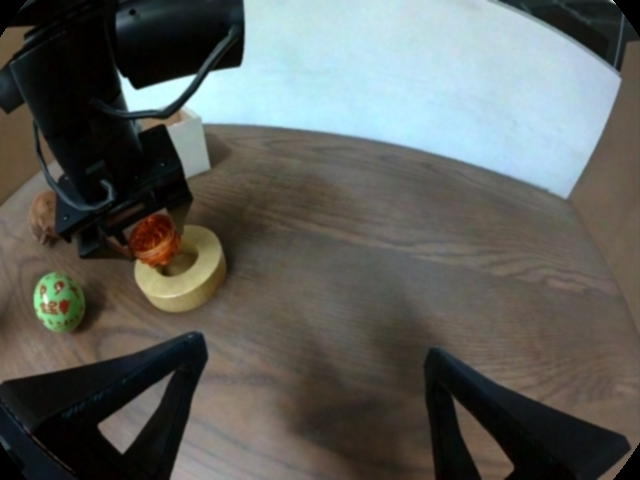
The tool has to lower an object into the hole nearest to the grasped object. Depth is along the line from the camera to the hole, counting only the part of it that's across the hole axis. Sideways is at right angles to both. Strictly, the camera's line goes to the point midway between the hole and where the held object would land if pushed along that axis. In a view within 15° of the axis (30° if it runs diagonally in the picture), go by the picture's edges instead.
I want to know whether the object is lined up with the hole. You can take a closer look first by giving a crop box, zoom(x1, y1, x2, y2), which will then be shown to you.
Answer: zoom(120, 210, 230, 320)
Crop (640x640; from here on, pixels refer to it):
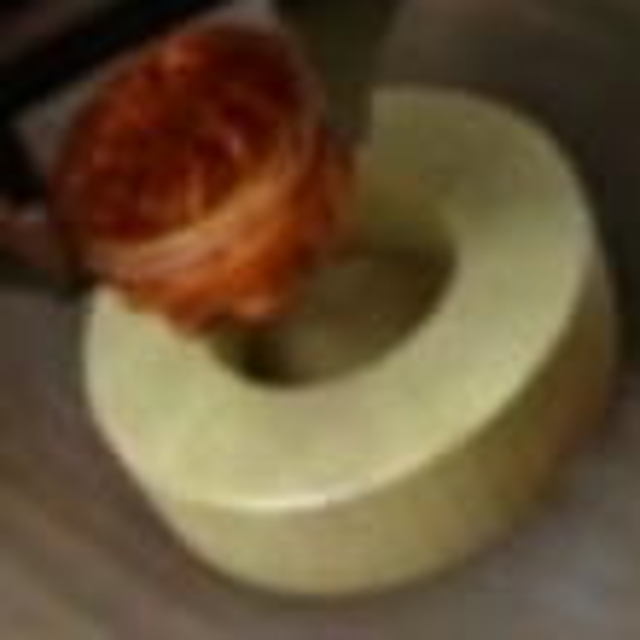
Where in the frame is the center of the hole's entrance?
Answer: (325, 272)
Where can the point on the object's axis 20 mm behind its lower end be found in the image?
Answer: (184, 146)
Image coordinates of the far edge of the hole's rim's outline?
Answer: (283, 192)
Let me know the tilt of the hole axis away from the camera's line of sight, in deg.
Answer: 48.6
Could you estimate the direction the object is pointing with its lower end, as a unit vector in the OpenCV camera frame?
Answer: [-0.03, 0.62, 0.78]
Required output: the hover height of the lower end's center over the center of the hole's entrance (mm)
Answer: 20.2
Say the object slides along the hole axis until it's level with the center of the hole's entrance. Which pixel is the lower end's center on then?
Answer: (272, 297)
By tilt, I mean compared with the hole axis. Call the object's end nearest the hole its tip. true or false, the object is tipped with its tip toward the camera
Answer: false
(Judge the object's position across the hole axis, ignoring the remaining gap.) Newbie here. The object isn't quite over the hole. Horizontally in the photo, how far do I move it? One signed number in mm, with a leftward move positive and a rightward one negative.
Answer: -11.0 mm
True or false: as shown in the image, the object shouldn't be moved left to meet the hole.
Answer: True
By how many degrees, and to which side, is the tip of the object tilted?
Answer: 5.9° to the right
